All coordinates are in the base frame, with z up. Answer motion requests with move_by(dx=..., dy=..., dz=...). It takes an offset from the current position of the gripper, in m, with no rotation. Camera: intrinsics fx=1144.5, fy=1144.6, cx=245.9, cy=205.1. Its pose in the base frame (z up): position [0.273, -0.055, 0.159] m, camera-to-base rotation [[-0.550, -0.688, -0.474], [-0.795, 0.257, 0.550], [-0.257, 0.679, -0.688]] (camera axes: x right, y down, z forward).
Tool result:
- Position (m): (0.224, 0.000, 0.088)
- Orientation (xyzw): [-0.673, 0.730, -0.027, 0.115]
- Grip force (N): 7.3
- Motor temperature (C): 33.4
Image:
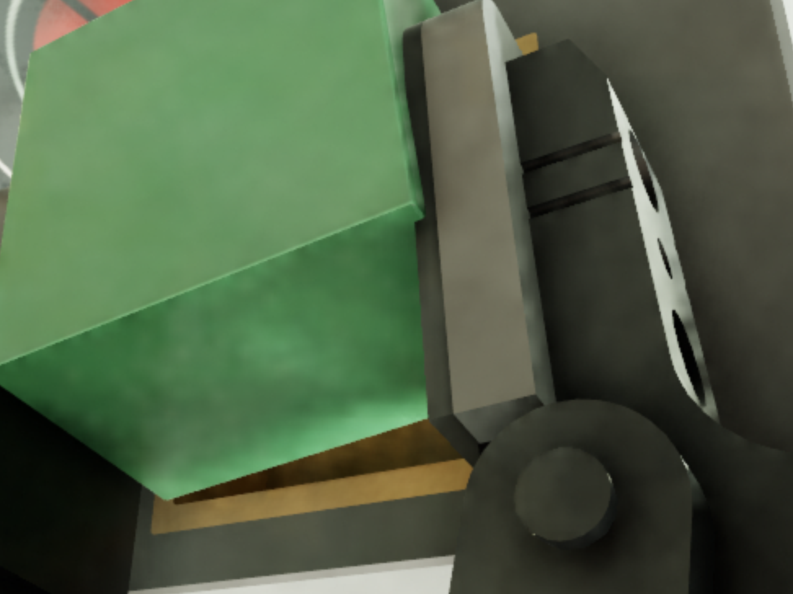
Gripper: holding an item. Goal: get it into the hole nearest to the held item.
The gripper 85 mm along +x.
move_by(dx=0.085, dy=0.000, dz=0.000)

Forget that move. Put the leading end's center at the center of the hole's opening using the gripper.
move_by(dx=-0.004, dy=0.002, dz=-0.003)
